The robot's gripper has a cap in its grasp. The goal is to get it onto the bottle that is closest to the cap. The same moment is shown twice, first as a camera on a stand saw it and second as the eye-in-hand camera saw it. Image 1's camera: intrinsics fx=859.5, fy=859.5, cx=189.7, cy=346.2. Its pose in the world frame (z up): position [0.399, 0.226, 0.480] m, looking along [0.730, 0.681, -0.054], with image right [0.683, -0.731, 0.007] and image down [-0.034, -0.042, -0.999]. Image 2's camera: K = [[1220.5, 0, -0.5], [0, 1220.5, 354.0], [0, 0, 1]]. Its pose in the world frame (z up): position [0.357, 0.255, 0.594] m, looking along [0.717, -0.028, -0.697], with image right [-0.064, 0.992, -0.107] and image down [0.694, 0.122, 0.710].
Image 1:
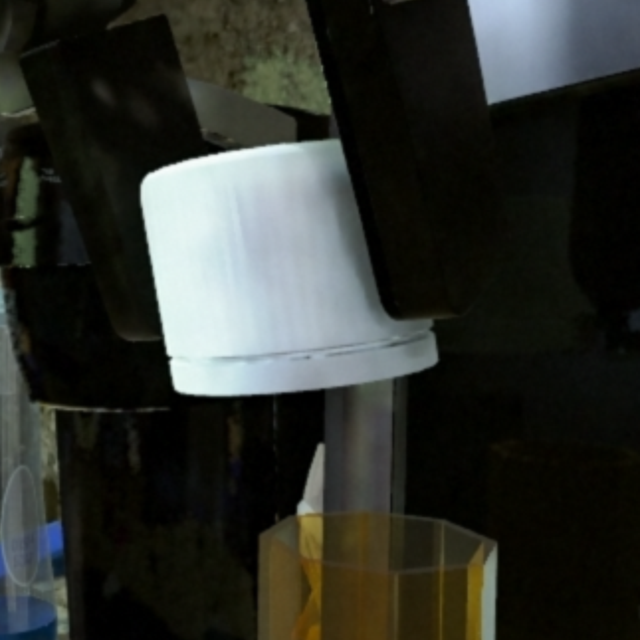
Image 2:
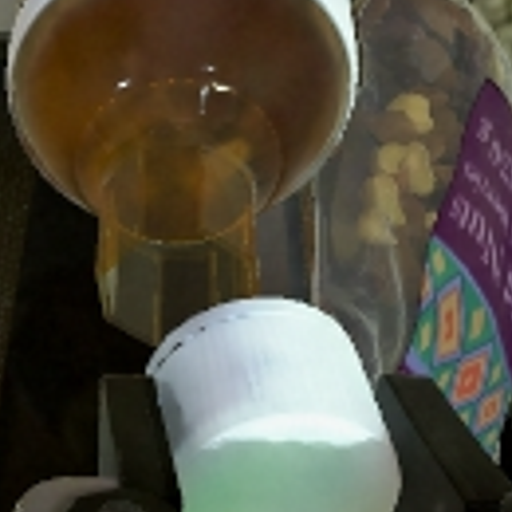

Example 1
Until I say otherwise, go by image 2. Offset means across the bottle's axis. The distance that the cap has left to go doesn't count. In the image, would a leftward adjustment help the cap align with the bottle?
Yes

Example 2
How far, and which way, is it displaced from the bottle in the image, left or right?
10 mm right

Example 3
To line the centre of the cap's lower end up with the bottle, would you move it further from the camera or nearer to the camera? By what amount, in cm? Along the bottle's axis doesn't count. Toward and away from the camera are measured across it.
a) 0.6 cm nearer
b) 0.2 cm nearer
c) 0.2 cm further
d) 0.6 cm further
b

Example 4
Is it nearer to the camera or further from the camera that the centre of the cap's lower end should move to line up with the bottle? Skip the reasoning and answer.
Nearer

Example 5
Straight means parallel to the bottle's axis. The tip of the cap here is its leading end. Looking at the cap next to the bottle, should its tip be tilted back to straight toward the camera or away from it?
Its tip should be tilted back toward the camera.

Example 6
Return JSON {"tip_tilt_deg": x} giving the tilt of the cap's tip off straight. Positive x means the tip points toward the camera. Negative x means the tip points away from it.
{"tip_tilt_deg": -5}
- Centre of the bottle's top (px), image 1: [376, 538]
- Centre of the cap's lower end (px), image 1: [304, 373]
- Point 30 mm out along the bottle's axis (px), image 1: [382, 266]
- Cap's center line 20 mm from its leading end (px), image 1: [285, 202]
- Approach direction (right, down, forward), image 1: [-0.01, 1.00, 0.05]
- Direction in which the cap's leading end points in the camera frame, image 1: [0.12, 0.99, 0.09]
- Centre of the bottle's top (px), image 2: [178, 291]
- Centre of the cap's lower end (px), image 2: [248, 383]
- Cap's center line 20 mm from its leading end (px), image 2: [268, 484]
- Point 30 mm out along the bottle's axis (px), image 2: [177, 440]
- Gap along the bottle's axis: 1.8 cm
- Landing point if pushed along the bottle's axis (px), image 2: [244, 299]
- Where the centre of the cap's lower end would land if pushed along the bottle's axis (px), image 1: [301, 521]
